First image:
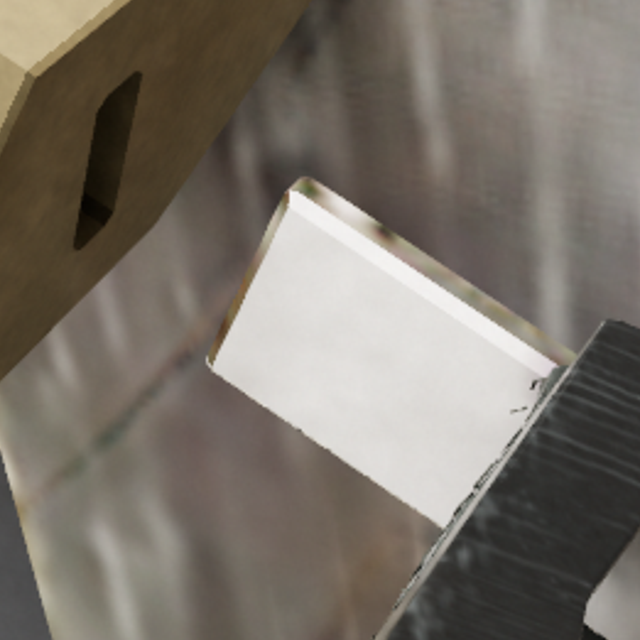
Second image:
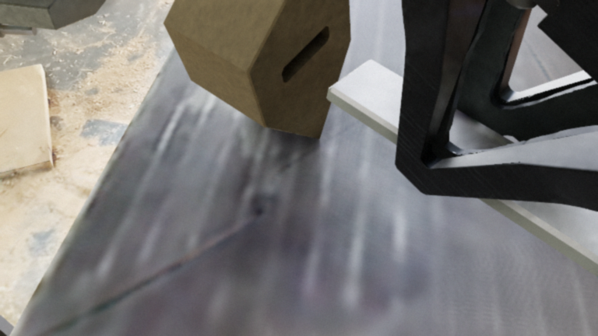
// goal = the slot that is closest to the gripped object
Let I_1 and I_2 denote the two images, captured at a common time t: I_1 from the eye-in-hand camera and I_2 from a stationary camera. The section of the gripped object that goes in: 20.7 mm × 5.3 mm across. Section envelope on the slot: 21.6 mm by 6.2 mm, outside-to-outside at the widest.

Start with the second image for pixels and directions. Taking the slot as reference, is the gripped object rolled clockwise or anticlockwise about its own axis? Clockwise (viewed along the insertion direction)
clockwise
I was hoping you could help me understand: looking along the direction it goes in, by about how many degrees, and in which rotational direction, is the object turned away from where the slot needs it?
18° clockwise
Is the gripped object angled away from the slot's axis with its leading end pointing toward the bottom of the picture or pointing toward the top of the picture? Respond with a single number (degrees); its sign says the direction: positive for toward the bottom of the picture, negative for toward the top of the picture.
-5
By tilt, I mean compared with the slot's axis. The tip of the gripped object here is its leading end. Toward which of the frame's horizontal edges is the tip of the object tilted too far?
Toward the top edge
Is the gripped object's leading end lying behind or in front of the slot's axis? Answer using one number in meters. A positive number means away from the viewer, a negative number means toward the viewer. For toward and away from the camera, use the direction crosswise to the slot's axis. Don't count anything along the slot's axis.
-0.0005
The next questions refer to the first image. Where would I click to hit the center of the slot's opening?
(105, 165)
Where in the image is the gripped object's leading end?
(246, 266)
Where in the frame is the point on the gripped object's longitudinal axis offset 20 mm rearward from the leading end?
(442, 396)
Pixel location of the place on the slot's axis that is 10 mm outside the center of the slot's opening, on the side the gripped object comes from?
(199, 227)
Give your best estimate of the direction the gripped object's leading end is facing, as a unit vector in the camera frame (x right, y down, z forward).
[-0.83, -0.55, 0.06]
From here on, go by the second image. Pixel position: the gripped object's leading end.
(346, 76)
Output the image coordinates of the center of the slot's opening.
(306, 54)
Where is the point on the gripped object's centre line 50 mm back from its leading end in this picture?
(505, 181)
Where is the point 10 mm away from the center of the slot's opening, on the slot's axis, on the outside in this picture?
(333, 68)
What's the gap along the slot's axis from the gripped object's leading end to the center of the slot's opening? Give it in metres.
0.0152 m
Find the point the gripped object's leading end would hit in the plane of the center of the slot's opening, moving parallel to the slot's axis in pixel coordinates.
(305, 54)
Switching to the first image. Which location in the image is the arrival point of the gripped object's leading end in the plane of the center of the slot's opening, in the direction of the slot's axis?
(102, 171)
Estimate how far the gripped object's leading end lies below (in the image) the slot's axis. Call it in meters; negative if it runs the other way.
0.0005
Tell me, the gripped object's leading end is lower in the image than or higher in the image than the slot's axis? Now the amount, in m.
lower, 0.0005 m
